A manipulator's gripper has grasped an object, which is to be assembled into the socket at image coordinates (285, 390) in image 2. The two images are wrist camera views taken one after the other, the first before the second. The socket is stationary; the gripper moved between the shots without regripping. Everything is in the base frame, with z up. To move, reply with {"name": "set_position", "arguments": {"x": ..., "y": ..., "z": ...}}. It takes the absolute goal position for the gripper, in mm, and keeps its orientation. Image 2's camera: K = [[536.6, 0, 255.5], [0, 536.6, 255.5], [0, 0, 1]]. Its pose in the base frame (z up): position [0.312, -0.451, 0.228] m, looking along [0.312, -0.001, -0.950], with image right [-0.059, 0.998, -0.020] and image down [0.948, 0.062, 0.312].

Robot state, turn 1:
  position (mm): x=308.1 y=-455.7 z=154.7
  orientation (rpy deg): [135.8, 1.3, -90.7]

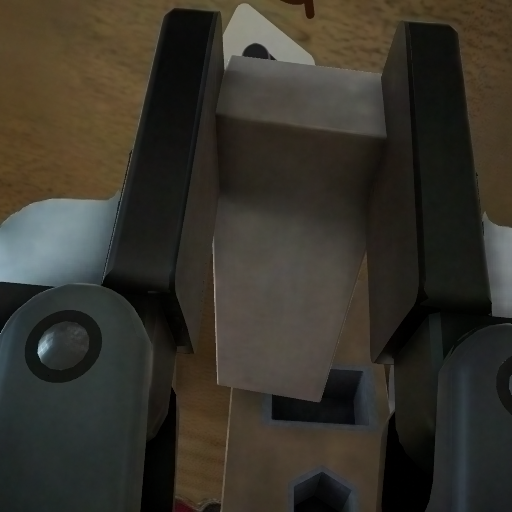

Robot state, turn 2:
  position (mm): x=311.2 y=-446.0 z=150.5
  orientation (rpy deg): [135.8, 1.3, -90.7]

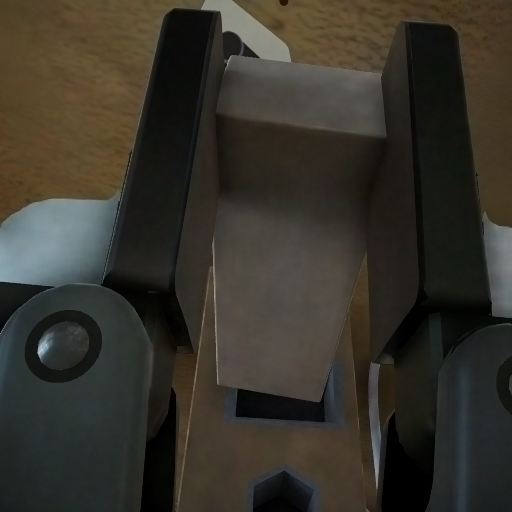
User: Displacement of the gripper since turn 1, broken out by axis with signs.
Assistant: x=3.1 y=9.7 z=-4.2

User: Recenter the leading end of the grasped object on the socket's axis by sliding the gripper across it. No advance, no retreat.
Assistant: {"name": "set_position", "arguments": {"x": 310.4, "y": -441.9, "z": 149.1}}
